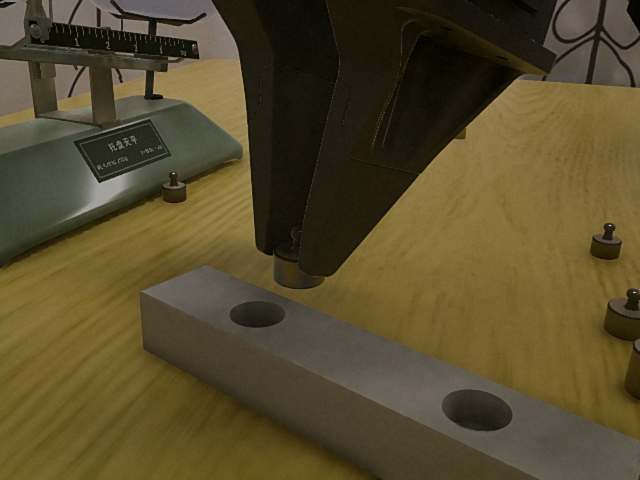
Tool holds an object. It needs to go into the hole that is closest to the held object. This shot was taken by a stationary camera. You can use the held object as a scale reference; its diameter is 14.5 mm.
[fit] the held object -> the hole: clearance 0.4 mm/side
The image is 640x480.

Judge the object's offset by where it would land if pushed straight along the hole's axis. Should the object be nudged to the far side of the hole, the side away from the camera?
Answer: No
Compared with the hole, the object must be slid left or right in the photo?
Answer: Left
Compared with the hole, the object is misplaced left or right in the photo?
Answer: Right
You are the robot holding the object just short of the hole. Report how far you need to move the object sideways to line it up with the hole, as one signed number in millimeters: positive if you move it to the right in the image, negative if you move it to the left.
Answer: -11.4 mm
